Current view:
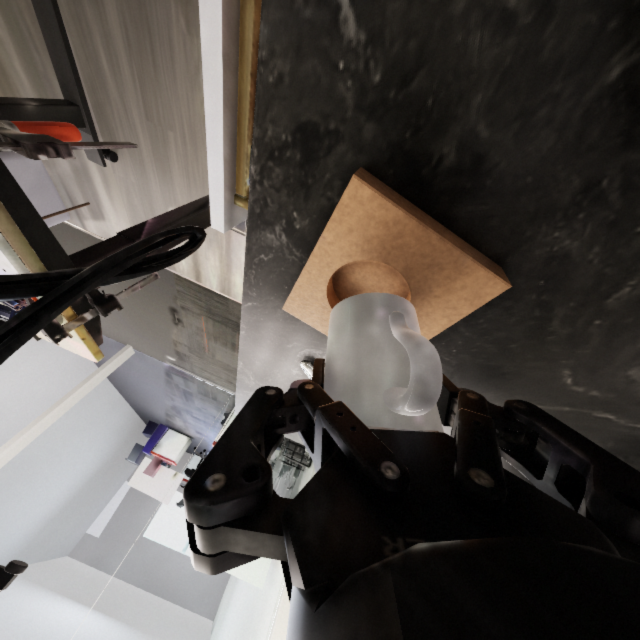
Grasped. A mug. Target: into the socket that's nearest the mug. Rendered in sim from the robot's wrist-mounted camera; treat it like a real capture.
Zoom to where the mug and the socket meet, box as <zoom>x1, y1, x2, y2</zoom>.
<zoom>190, 190, 480, 480</zoom>
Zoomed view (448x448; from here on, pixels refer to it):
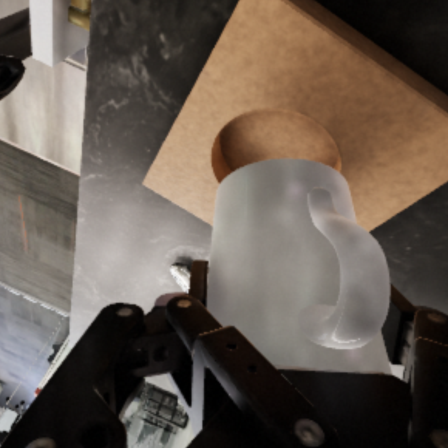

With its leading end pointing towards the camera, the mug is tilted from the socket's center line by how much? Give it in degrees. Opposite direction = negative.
19

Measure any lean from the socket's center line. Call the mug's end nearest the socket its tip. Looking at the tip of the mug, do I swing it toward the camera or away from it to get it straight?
Away

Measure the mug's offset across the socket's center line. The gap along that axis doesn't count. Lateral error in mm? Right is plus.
6.9 mm

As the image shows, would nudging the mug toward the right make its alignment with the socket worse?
Yes

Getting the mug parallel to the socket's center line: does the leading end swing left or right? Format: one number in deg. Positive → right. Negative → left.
13

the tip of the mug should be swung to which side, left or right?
right
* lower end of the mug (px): (279, 193)
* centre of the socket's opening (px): (272, 167)
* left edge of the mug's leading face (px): (217, 192)
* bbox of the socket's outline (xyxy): [210, 108, 340, 214]
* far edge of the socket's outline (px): (262, 212)
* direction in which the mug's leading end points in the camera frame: [0.06, -0.87, 0.48]
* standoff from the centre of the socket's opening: 22.1 mm
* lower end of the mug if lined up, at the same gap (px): (265, 192)
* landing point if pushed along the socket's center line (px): (285, 168)
